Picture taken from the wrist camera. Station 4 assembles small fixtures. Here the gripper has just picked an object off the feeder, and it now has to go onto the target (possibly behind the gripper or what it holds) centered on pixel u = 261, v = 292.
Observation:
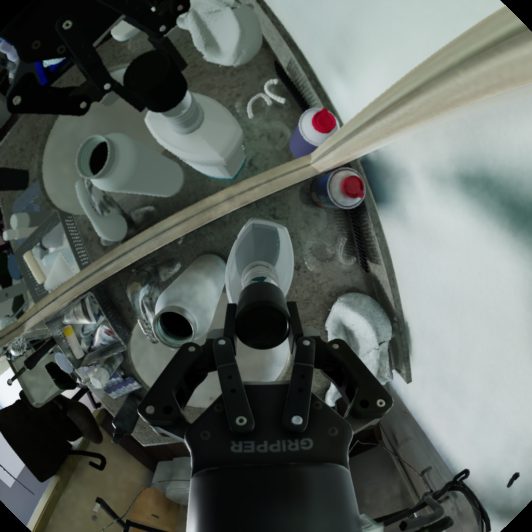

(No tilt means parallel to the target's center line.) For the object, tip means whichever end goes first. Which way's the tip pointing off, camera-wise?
Toward the camera.
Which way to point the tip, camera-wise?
Away from the camera.
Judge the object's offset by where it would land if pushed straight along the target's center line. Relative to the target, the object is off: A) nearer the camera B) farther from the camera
B
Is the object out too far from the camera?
Yes
